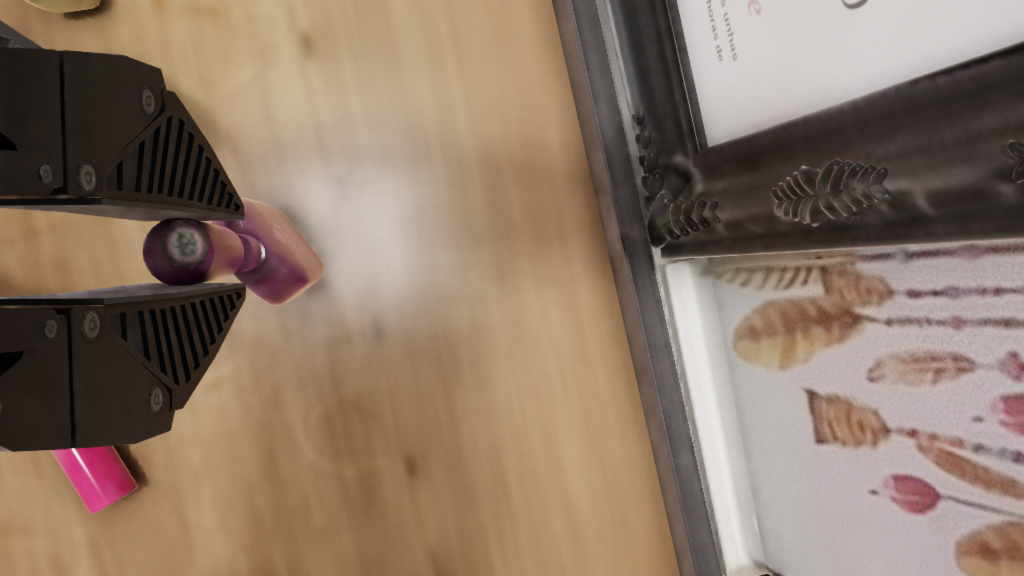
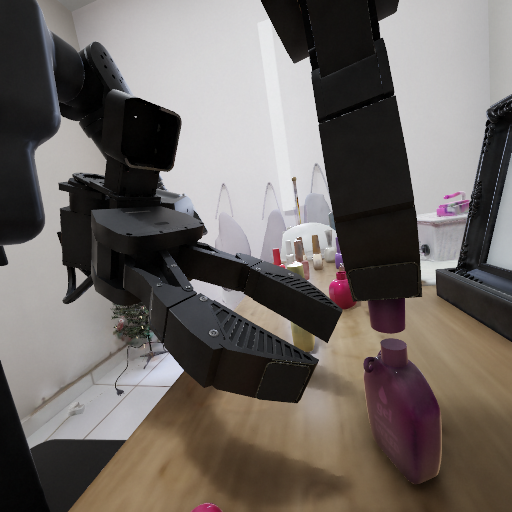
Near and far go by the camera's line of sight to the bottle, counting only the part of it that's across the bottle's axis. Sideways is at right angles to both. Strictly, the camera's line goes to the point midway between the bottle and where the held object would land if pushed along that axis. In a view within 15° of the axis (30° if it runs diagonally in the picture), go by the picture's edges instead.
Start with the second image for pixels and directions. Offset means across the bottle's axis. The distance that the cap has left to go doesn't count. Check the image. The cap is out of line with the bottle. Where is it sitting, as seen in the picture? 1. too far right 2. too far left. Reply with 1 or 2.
2
